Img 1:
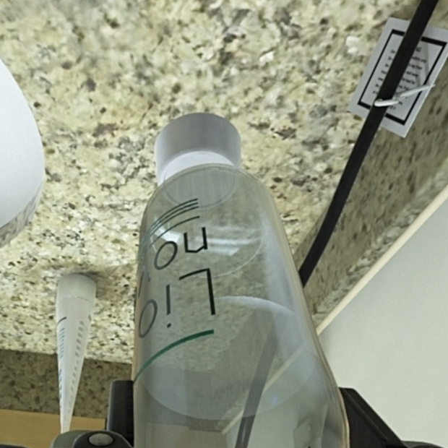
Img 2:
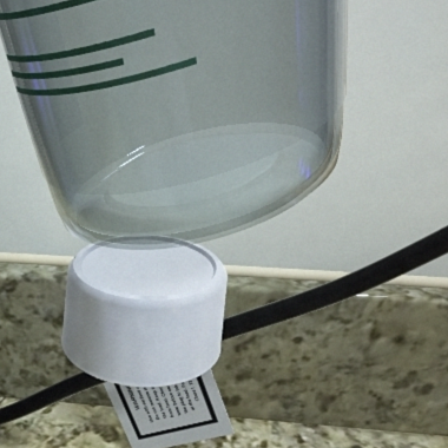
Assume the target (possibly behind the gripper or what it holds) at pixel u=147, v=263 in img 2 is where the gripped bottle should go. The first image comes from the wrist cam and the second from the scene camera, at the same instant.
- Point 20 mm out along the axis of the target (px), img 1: x=200, y=220
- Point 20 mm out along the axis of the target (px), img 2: x=156, y=165
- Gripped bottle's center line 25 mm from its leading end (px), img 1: x=213, y=260
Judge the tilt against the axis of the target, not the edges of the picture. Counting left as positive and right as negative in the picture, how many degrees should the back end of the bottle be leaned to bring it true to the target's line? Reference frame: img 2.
-15.4°
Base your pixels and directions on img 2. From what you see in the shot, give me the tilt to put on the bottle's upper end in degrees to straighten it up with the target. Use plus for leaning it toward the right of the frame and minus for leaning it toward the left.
15.4°
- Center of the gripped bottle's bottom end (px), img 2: x=192, y=186
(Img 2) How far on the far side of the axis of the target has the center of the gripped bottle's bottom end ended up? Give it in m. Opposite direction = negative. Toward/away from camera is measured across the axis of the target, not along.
0.0060
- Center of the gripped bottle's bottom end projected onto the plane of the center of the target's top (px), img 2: x=183, y=253
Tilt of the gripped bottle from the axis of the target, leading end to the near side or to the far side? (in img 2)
Far side
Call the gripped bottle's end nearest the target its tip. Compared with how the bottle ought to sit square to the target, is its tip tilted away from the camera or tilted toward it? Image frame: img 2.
Away from the camera
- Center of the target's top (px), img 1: x=199, y=182
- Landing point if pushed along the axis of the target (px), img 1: x=207, y=198
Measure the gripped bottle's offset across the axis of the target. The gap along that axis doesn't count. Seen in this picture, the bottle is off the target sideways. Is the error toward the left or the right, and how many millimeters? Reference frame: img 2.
Toward the right, 7.5 mm
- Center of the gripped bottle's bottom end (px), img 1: x=208, y=224
